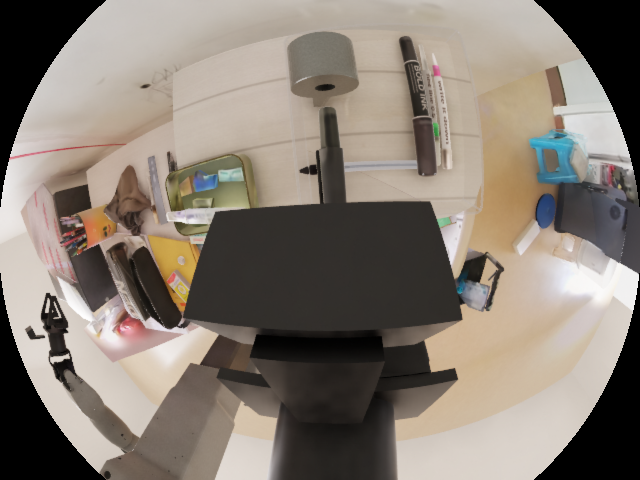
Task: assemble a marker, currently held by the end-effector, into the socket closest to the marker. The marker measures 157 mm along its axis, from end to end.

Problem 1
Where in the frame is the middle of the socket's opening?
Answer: (325, 87)
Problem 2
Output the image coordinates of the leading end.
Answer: (326, 108)
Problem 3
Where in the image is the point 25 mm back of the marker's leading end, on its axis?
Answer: (329, 140)
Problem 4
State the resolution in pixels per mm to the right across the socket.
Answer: 1.4
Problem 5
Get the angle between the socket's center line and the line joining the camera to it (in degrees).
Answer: 69
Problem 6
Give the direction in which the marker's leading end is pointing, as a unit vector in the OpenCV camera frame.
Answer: [-0.08, -0.97, -0.21]
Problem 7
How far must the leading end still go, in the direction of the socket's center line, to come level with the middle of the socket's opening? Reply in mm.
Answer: 14.3 mm
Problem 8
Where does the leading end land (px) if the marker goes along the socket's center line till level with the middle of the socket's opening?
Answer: (324, 90)
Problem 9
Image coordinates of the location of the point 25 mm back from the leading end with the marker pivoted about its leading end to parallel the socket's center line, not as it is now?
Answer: (330, 140)
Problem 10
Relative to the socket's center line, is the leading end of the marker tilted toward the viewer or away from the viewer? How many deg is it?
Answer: 6° away
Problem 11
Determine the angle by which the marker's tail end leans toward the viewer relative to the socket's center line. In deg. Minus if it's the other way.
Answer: 6
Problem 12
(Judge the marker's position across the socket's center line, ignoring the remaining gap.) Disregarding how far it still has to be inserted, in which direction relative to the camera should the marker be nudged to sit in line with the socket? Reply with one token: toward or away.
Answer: toward
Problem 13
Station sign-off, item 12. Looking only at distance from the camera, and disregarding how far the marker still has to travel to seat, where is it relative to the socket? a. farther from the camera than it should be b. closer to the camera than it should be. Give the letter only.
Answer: a
